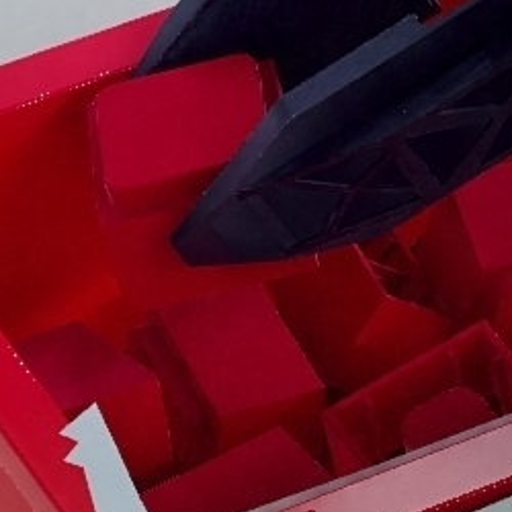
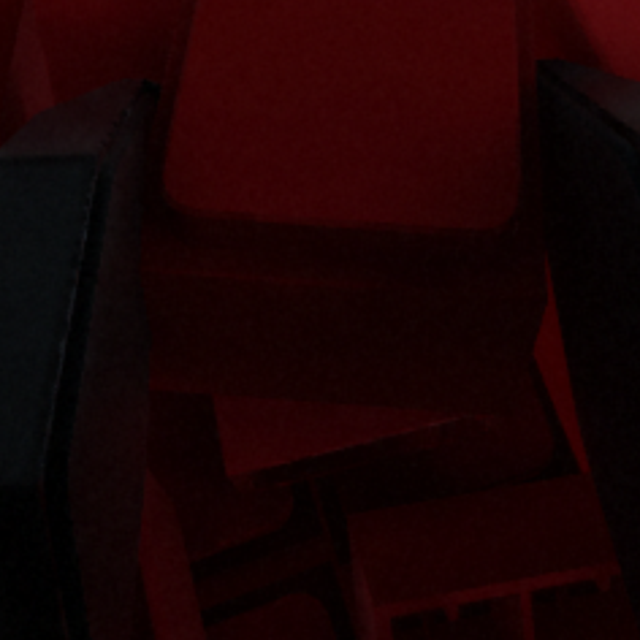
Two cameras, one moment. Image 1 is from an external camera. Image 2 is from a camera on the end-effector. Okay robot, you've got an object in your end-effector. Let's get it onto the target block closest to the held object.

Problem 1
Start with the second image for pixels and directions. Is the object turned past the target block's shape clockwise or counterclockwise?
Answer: clockwise
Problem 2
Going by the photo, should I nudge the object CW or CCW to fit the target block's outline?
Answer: Nudge it 17° CCW.
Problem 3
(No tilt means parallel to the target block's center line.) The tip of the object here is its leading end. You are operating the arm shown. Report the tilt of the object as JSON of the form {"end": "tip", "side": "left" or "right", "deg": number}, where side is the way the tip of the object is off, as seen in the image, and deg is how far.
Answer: {"end": "tip", "side": "left", "deg": 4}
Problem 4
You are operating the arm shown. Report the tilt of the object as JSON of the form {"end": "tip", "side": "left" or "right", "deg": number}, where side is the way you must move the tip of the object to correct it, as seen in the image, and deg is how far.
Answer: {"end": "tip", "side": "right", "deg": 4}
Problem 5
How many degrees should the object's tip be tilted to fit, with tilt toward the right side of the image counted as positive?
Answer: 4°
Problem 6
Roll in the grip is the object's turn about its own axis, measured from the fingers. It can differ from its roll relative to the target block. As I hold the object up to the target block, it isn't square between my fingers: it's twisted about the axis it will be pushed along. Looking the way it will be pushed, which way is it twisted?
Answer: Clockwise
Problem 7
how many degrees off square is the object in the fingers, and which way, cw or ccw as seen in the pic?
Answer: 8° cw
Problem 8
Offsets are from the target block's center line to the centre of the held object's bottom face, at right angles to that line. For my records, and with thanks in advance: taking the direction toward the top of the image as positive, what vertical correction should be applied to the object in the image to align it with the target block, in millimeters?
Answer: -3.7 mm
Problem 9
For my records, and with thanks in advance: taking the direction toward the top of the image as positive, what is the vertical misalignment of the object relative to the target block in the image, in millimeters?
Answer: +3.7 mm
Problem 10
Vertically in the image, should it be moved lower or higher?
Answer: Lower
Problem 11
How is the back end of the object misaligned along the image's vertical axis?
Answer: Tilted up
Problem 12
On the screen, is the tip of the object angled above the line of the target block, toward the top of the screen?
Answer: No
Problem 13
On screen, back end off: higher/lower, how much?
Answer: Higher, 14°
